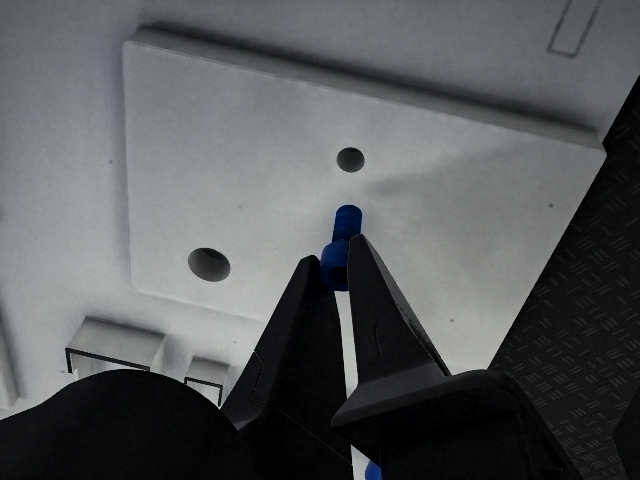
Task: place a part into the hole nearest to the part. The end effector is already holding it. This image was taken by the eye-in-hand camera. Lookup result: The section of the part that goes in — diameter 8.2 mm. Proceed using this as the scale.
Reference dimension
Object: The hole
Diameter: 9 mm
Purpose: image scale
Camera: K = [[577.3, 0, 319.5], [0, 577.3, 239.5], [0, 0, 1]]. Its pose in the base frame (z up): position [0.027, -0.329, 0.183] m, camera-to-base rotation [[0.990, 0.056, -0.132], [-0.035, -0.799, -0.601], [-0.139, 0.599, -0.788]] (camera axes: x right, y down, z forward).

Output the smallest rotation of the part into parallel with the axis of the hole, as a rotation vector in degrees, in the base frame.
[-3, -1, 0]
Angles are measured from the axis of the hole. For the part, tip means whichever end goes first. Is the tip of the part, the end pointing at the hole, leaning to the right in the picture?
No
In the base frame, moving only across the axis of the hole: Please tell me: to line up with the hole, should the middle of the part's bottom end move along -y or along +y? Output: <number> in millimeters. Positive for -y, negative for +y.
-11.2
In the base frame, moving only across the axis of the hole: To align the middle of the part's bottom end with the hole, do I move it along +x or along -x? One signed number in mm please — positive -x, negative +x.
0.9
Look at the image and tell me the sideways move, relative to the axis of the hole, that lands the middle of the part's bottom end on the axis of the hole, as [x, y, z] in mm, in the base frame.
[-0.9, 11.2, 0.0]
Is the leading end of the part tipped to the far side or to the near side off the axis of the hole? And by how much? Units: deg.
3 degrees to the near side
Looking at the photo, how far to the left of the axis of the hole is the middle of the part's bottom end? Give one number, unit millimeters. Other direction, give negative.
-2.7
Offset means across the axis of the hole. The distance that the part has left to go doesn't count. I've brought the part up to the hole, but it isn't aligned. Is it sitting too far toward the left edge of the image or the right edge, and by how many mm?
The right edge, 2.7 mm
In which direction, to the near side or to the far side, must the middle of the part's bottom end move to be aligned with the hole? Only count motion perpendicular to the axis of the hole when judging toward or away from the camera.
near side
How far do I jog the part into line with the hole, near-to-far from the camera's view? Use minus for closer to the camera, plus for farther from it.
-10.9 mm
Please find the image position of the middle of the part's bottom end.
[349, 213]
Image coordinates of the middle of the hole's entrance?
[350, 160]
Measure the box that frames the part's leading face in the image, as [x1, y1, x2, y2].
[336, 203, 362, 224]
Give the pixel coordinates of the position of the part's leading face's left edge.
[336, 211]
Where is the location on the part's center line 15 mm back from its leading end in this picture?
[345, 244]
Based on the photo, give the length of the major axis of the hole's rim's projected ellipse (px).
28
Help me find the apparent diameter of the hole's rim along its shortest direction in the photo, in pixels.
24
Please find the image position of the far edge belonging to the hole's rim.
[348, 172]
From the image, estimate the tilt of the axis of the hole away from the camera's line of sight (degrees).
30
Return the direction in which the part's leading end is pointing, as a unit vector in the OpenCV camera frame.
[0.12, -0.65, 0.75]
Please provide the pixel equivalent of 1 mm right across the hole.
3.1
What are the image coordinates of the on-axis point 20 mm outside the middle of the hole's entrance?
[344, 193]
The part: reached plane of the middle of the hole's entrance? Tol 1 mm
no
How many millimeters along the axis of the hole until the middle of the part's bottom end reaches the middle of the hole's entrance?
14.3 mm
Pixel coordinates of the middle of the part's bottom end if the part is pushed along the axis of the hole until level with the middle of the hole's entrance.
[353, 189]
